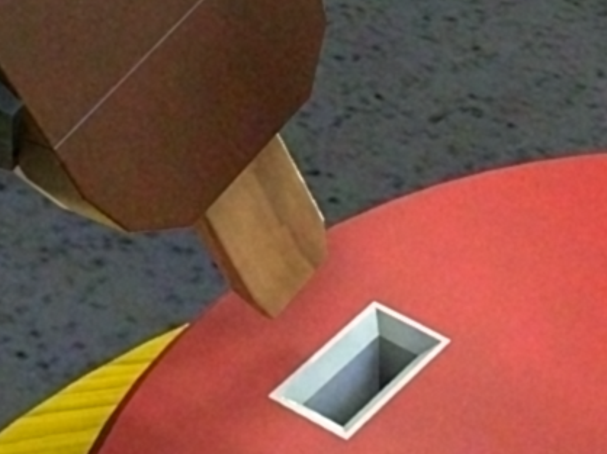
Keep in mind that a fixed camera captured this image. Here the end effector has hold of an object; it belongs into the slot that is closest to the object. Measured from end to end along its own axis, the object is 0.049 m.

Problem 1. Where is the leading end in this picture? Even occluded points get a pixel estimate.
(296,286)

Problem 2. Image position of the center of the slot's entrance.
(361,367)

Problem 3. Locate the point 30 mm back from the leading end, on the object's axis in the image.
(140,12)

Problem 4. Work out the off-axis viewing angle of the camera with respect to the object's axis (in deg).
48°

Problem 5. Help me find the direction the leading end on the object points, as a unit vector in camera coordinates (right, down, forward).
[0.31, 0.70, 0.64]

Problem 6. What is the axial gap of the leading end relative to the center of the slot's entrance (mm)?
6.2 mm

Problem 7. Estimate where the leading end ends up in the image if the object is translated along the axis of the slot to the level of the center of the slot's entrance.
(298,342)

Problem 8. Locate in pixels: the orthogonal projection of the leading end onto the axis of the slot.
(360,312)

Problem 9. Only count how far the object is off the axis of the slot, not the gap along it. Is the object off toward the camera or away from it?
away

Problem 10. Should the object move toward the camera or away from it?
toward

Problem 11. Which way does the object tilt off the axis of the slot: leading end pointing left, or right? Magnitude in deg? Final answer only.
Right, 20°

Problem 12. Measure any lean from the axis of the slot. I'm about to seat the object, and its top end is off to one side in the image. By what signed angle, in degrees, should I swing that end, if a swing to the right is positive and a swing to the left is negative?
20°

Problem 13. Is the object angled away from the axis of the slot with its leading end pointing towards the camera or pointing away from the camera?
Away

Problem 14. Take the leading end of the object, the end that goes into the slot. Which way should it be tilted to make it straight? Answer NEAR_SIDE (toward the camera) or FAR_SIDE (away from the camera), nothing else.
NEAR_SIDE
